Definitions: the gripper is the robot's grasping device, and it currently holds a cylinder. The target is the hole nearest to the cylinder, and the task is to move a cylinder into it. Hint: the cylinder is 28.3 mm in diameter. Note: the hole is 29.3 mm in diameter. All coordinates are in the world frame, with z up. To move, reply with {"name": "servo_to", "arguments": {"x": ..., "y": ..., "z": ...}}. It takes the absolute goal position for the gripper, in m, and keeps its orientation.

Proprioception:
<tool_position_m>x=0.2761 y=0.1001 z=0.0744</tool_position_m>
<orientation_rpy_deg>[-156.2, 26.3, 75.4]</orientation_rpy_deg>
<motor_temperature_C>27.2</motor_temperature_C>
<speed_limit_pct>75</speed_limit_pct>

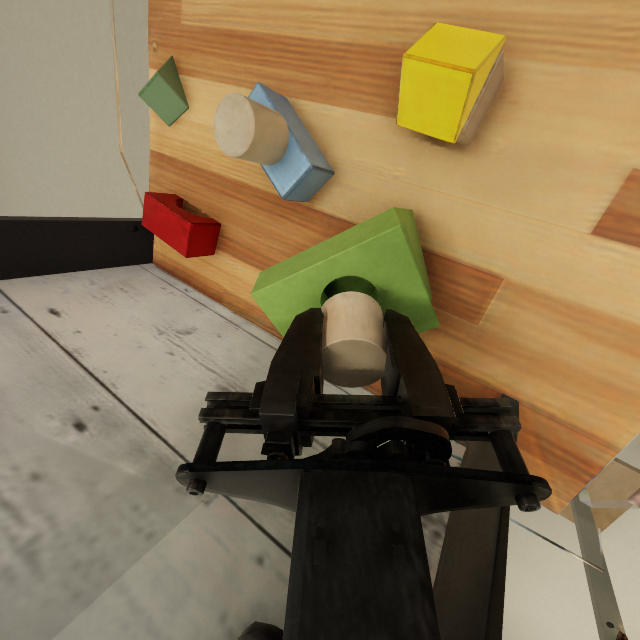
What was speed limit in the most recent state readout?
75%
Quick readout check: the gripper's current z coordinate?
0.0744
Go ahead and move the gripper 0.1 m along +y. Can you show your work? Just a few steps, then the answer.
Now at x=0.2761 y=0.1001 z=0.0744
Move by x=0.0000 y=0.1000 z=0.0000
x: 0.2761 + 0.0000 = 0.2761
y: 0.1001 + 0.1000 = 0.2001
z: 0.0744 + 0.0000 = 0.0744
So: {"name": "servo_to", "arguments": {"x": 0.2761, "y": 0.2001, "z": 0.0744}}
